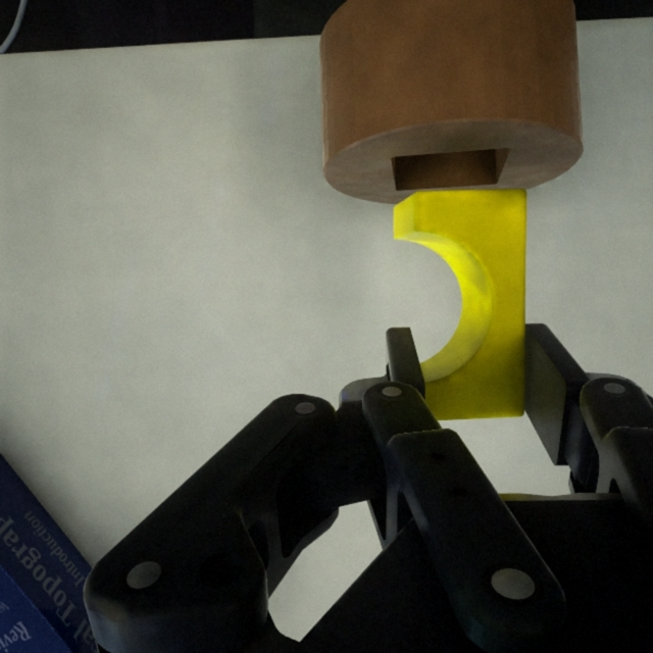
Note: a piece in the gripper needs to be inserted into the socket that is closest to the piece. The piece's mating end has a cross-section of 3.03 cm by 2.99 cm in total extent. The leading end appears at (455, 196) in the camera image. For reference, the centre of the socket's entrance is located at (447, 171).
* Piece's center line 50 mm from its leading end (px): (456, 374)
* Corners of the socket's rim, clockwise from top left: (390, 157), (511, 147), (496, 184), (395, 191)
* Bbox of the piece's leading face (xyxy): [392, 187, 528, 204]
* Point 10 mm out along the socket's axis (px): (449, 204)
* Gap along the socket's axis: 11 mm
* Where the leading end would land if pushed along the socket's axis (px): (453, 156)

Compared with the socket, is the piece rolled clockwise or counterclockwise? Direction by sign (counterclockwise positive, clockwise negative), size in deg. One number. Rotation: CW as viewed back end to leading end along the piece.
-13.2

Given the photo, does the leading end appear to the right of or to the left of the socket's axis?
Right

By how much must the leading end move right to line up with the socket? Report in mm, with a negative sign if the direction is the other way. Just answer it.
-2

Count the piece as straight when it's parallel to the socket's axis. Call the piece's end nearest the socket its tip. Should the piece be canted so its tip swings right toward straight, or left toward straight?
Left

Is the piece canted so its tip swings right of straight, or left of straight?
Right

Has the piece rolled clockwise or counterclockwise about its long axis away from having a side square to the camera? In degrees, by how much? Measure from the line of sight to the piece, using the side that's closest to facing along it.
Clockwise, 16.6°

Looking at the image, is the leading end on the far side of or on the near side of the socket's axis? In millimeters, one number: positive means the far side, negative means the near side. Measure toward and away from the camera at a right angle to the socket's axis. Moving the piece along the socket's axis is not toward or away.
-13

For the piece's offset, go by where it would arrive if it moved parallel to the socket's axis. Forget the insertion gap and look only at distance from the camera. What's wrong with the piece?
Too close to the camera.

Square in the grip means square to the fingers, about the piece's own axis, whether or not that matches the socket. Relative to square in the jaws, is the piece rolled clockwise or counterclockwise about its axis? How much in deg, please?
Clockwise, 6.7°

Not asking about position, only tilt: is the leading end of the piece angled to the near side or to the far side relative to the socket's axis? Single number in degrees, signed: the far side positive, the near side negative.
-8.4

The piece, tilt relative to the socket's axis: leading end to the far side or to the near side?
Near side
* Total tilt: 8.5°
